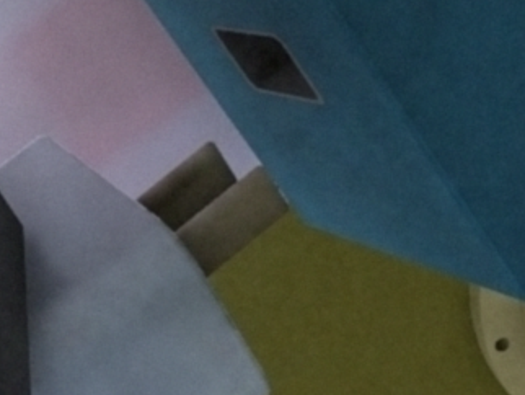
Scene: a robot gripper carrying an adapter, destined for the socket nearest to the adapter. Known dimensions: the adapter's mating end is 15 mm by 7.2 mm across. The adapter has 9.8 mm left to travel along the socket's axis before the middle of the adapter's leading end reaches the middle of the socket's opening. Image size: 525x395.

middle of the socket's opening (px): (265, 63)
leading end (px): (252, 172)
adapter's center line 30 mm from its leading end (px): (47, 326)
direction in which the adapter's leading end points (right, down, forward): [0.80, -0.60, 0.04]
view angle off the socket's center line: 72.8 degrees
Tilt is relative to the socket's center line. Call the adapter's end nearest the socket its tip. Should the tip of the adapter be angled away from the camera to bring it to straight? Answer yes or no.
yes
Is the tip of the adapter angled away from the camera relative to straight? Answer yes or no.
no
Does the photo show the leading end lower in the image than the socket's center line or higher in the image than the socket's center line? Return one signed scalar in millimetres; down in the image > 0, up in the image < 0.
+8
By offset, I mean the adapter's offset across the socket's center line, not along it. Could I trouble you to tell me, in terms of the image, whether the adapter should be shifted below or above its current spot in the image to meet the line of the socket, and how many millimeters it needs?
Above, 8 mm
